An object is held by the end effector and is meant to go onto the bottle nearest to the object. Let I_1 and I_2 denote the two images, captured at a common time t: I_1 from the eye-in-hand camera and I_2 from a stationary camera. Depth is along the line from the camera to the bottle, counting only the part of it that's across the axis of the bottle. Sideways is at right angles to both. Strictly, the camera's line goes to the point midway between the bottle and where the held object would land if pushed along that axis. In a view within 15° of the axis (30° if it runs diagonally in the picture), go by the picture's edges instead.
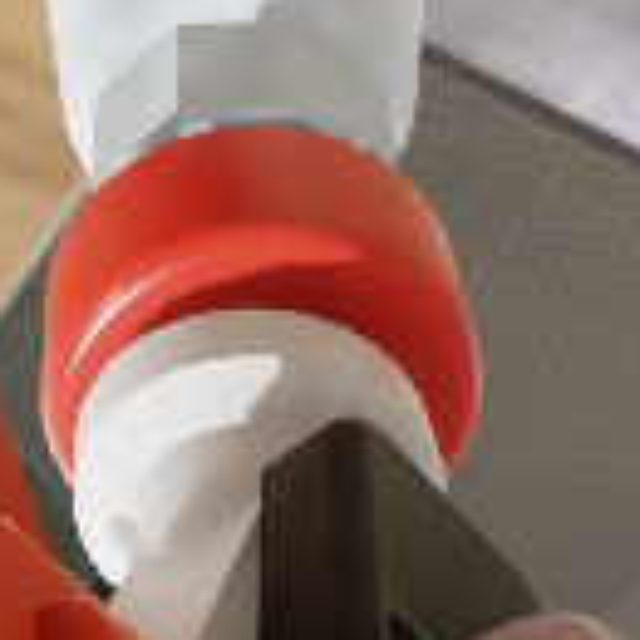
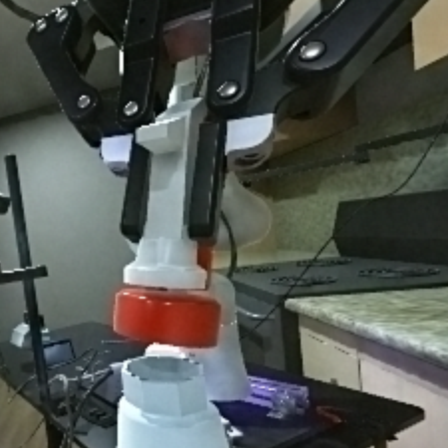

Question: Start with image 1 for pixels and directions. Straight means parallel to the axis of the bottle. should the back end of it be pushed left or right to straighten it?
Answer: left
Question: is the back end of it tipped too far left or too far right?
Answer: right
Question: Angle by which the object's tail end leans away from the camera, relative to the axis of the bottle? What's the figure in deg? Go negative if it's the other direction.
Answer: -11.4
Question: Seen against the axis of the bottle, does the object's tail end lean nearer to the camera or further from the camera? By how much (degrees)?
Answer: 11.4° nearer
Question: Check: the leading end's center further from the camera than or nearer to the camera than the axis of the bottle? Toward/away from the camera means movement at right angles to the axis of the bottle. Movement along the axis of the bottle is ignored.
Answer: Nearer
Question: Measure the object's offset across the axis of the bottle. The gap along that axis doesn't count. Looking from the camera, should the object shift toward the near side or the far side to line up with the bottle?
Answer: Far side
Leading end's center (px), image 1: x=252, y=304
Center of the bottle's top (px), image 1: x=246, y=221
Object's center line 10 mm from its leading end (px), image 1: x=260, y=378
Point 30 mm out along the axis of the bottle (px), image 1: x=260, y=498
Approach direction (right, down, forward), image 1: [-0.04, -0.61, 0.79]
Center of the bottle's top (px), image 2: x=161, y=367
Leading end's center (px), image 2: x=162, y=335
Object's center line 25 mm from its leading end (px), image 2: x=168, y=266
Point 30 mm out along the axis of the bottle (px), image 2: x=152, y=286
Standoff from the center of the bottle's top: 12 mm
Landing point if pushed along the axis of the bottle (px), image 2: x=165, y=366
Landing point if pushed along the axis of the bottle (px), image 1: x=246, y=205
